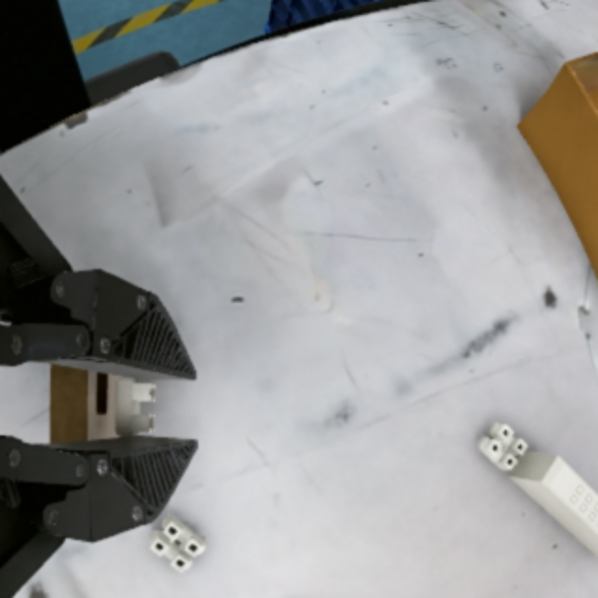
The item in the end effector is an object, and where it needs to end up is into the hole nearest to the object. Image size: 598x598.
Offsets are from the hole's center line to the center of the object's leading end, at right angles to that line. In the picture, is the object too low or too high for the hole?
It's too low in the picture.
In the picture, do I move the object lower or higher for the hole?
Move it higher in the picture.
